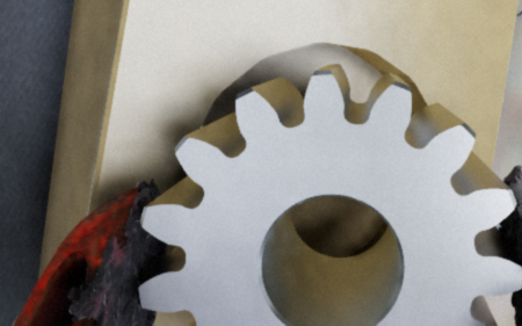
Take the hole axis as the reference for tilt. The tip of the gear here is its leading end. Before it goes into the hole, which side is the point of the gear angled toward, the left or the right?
It's angled toward the right.
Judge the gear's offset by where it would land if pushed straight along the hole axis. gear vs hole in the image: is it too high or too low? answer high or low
low
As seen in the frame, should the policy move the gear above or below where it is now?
Above
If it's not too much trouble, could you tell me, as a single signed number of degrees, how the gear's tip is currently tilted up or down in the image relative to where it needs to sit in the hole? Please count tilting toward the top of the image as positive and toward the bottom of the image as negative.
-3°
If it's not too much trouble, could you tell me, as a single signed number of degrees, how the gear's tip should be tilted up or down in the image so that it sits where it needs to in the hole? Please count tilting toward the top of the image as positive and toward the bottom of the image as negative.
+3°
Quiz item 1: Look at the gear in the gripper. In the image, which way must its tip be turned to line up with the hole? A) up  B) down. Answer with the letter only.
A
